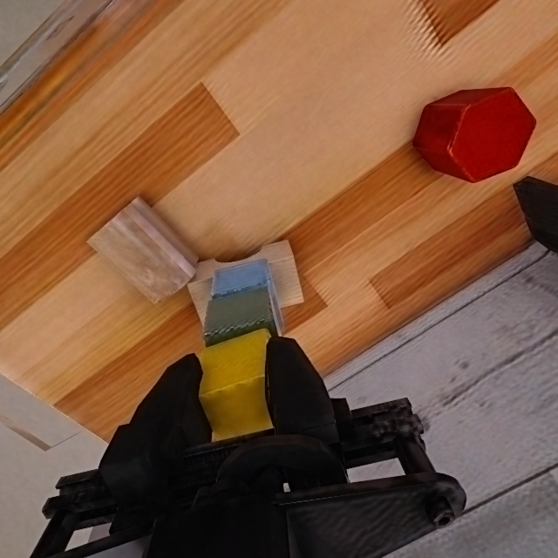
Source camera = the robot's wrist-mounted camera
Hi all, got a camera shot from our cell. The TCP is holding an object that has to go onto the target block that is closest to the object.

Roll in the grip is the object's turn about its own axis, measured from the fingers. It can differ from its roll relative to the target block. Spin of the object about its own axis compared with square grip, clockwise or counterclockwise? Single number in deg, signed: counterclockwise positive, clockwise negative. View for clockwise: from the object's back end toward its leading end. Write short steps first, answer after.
Across its leading end, its midline runs from x=215, y=375 to x=279, y=354
Square in the fingers, that would run from x=214, y=372 to x=280, y=356
So it's rolled about 6° counterclockwise
So: 6
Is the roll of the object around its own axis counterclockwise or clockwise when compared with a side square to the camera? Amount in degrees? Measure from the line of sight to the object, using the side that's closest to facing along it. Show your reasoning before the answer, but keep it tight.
Across its leading end, its midline runs from x=215, y=375 to x=279, y=354
Square to the camera, that would run from x=212, y=364 to x=281, y=364
So it's rolled about 22° counterclockwise
So: 22 degrees counterclockwise
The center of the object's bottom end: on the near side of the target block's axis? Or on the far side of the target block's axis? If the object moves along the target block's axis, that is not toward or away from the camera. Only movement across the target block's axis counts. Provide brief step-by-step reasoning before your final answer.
Leading end at x=247, y=364, target block at x=247, y=355
Gap along the axis ≈ 1.2 mm
Pushed straight on, it lands at x=247, y=362
Its miss has a component of 7.3 px to the far side
Scale that way ≈ 1.94 px/mm
Offset = 7.3 / 1.94 = 3.8 mm
So: far side
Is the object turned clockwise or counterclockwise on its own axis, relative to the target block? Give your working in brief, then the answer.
Across its leading end, its midline runs from x=215, y=375 to x=279, y=354
Matched to the target block, that would run from x=214, y=372 to x=280, y=356
So it's rolled about 6° counterclockwise
So: counterclockwise
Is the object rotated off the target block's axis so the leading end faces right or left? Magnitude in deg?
1 degree right
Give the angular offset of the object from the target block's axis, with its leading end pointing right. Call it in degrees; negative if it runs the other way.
1
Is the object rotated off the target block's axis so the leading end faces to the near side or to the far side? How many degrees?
1 degree to the far side
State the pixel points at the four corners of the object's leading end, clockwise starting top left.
x=201, y=348, x=267, y=325, x=290, y=380, x=229, y=399
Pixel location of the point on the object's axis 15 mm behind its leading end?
x=246, y=389
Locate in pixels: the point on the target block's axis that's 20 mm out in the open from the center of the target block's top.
x=248, y=388
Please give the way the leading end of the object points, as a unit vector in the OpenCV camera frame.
[-0.07, -0.42, 0.91]
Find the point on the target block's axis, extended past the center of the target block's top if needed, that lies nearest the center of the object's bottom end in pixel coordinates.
x=247, y=357
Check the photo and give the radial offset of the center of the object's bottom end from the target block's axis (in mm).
3.7
